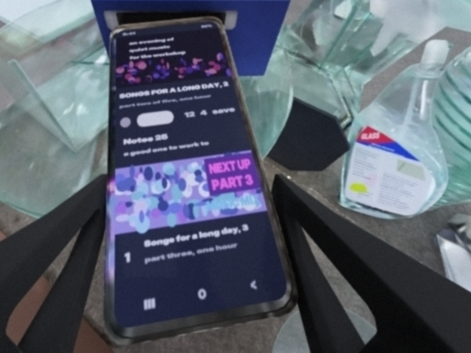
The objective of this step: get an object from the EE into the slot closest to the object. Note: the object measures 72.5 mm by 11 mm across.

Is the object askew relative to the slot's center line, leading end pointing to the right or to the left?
left

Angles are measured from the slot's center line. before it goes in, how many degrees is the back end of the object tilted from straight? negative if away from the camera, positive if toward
-11°

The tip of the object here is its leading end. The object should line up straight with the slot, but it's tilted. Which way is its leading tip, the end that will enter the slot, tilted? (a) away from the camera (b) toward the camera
b

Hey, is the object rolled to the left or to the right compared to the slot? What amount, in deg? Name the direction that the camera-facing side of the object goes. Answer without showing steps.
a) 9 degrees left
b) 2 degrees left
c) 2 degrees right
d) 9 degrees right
b

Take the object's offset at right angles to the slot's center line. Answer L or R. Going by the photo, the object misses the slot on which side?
L

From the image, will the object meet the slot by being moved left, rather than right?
No
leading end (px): (167, 26)
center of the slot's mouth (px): (172, 20)
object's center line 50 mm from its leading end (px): (175, 88)
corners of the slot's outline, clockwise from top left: (115, 12), (226, 12), (224, 28), (119, 28)
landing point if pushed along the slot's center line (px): (167, 21)
